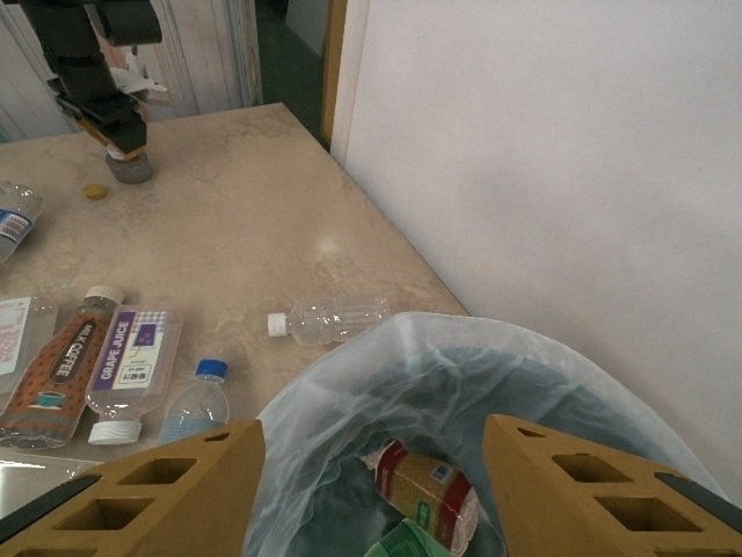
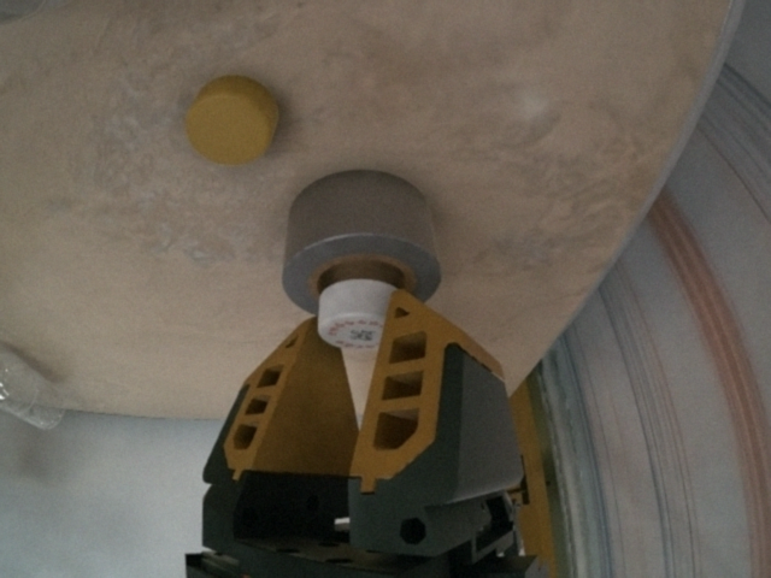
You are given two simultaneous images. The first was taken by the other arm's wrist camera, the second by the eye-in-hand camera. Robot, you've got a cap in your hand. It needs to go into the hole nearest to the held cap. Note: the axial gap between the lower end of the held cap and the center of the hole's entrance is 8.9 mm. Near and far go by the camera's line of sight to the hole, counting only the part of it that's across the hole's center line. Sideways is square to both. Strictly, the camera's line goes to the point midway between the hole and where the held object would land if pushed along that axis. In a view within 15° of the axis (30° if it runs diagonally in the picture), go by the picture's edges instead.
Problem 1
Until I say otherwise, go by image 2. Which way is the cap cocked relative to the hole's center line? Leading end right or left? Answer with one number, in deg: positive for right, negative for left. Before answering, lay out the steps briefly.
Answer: Leading end at (362, 302)
10 mm back along its center line: (362, 327)
If it were straight, that would be at (364, 327)
The difference has a component of 2.2 px left
At about 2.93 px/mm, that's 2.2 / 2.93 = 0.8 mm
Its rear end leans asin(0.8 / 10) = 5° that way, so its leading end points right
=> +5
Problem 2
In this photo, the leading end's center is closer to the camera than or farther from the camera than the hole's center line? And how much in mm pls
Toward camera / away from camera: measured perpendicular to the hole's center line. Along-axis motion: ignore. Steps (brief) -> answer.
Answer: Image 2: leading end at (362, 302), hole at (362, 286)
Image 1: leading end at (121, 153), hole at (126, 157)
Let g be the gap along the axis, d the offset away from image 2's camera, and s the offset to the right in image 2
s ≈ 0.0 mm
In image 2 it looks 5.6 mm out along the axis: 0.85 g + 0.53 d = 5.6
In image 1 it looks -3.6 mm across the axis (right is positive): 0.99 d + 0.13 s = -3.6
Solving: g = 8.9 mm, d = -3.6 mm
=> Closer, 3.6 mm
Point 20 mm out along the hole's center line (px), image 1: (120, 147)
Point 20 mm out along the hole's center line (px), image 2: (364, 335)
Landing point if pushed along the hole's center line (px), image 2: (361, 281)
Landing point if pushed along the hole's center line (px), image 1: (124, 158)
